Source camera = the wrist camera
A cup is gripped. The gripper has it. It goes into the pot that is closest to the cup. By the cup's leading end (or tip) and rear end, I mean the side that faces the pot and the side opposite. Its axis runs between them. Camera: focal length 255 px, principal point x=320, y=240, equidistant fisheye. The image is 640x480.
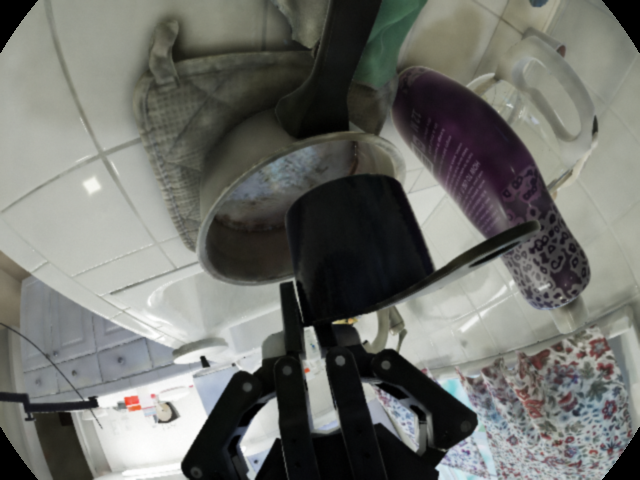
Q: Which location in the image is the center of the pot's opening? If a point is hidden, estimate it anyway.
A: x=311, y=227

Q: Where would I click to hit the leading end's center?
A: x=343, y=204

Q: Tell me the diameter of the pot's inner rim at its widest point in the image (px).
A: 214 px

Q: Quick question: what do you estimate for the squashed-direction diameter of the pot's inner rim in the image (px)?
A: 112 px

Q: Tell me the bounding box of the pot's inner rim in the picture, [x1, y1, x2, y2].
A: [205, 138, 400, 281]

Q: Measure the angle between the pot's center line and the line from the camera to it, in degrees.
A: 62°

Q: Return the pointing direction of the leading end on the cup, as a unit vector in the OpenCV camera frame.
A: [-0.24, -0.93, 0.29]

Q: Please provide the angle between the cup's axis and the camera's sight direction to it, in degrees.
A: 67°

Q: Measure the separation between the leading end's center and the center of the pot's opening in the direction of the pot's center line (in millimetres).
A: 15.0 mm

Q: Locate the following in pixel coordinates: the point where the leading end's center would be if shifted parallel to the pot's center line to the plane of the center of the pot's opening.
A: x=331, y=186

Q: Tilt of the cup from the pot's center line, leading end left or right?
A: right

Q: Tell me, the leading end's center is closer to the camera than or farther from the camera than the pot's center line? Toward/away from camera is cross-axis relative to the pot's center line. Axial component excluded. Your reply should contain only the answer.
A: closer

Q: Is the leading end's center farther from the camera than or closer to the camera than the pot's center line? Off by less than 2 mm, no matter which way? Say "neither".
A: closer

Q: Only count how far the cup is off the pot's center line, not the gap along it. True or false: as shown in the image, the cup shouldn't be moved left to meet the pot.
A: False

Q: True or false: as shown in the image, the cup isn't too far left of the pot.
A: True

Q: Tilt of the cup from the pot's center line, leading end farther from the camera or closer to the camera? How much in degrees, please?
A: closer, 6°

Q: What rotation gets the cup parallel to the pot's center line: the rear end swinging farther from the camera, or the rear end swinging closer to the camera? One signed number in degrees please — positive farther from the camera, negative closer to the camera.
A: -6
